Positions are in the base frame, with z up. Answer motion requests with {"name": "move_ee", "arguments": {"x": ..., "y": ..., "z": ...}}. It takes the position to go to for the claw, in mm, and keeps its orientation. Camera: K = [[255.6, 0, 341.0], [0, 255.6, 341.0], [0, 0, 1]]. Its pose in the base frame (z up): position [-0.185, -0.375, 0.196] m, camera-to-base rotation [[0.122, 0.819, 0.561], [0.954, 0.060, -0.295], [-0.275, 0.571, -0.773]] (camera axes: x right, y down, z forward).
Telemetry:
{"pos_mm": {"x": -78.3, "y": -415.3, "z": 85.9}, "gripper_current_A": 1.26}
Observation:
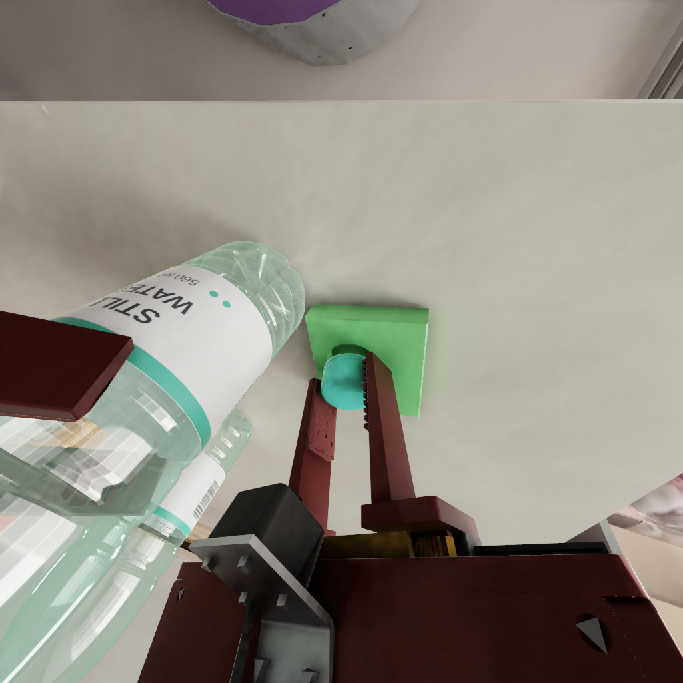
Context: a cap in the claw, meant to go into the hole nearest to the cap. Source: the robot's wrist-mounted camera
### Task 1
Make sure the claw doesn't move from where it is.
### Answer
{"name": "move_ee", "arguments": {"x": -78.3, "y": -415.3, "z": 85.9}}
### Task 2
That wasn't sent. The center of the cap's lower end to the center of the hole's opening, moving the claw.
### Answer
{"name": "move_ee", "arguments": {"x": -78.7, "y": -415.5, "z": 79.1}}
